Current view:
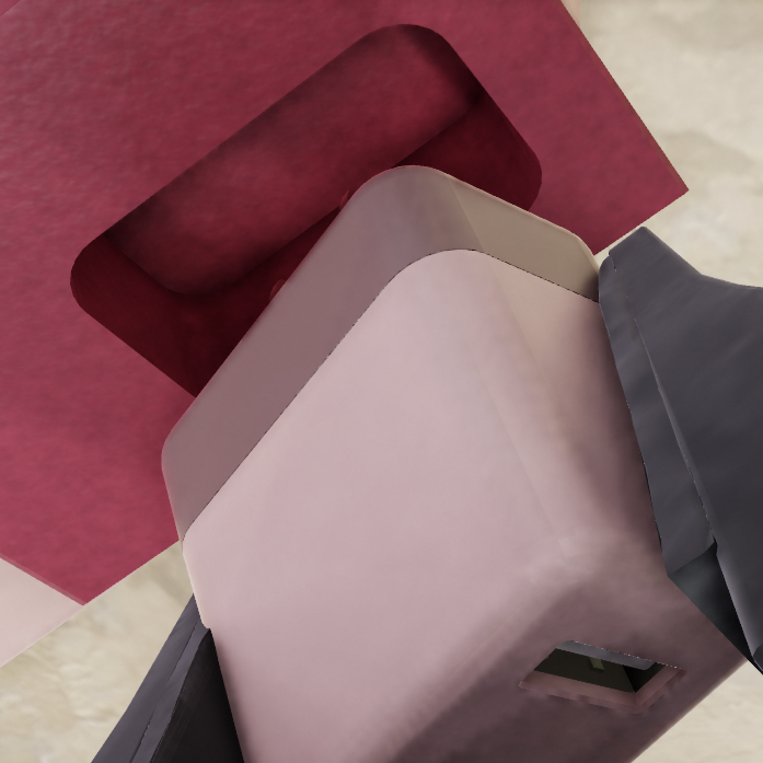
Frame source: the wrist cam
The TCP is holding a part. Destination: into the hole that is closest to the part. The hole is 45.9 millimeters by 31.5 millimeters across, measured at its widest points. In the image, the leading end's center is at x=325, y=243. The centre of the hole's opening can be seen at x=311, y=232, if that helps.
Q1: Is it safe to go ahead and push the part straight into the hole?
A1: No. Turn the part 20° clockwise, as seen from its tail end. Then slide it straight in.
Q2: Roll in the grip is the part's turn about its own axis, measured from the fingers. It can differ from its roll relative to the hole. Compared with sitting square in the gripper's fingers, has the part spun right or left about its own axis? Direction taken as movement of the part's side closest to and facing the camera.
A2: left
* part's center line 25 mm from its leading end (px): x=392, y=413
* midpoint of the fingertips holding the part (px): x=517, y=509
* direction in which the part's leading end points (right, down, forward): [-0.26, -0.68, 0.68]
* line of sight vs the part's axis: 42°
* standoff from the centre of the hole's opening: 2.8 mm
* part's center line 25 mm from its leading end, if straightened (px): x=396, y=413
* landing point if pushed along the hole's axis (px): x=318, y=227
